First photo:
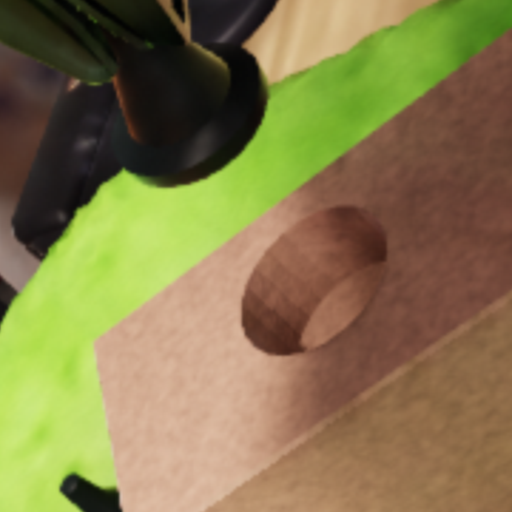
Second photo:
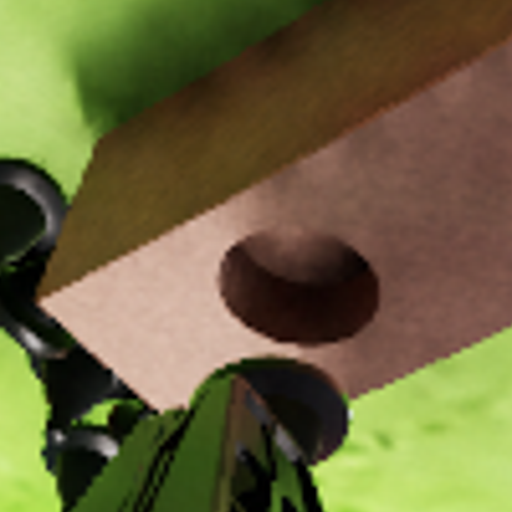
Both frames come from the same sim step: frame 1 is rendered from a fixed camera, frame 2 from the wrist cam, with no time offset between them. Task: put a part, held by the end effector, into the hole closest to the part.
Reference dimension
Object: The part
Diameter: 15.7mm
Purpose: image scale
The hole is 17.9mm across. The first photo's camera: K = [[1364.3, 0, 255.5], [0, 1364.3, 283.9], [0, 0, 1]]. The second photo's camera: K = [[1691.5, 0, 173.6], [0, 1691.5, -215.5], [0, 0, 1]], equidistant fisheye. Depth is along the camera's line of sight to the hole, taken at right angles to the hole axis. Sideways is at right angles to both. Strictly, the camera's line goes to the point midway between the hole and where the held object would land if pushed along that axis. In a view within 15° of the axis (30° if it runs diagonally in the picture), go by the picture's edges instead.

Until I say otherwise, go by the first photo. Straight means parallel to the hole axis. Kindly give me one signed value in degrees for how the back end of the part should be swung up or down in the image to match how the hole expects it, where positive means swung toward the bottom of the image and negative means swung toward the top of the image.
+6°

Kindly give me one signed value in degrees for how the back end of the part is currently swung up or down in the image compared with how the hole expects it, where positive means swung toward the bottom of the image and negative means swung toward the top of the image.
-6°

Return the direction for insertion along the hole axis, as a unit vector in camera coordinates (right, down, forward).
[0.59, 0.54, 0.60]

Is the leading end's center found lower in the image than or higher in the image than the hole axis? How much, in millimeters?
higher, 3.1 mm

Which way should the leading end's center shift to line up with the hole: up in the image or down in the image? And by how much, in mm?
down, 3.1 mm

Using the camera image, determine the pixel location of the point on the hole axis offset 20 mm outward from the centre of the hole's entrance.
x=188, y=162

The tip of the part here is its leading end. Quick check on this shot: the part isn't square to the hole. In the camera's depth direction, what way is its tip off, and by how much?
Away from the camera, 7°

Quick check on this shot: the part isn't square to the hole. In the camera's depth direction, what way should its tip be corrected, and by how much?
Toward the camera, 7°

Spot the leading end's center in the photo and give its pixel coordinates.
x=199, y=126

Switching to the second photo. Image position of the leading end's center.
x=269, y=404

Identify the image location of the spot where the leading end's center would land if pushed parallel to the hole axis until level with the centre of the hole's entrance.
x=299, y=265

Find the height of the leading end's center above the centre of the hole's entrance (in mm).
20.7 mm

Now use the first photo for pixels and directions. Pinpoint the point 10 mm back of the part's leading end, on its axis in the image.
x=142, y=54

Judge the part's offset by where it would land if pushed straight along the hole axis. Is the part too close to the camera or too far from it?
Too far

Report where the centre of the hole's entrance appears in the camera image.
x=311, y=278

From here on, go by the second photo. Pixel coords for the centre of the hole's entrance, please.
x=298, y=288

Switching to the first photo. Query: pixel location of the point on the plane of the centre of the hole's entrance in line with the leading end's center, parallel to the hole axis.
x=324, y=249
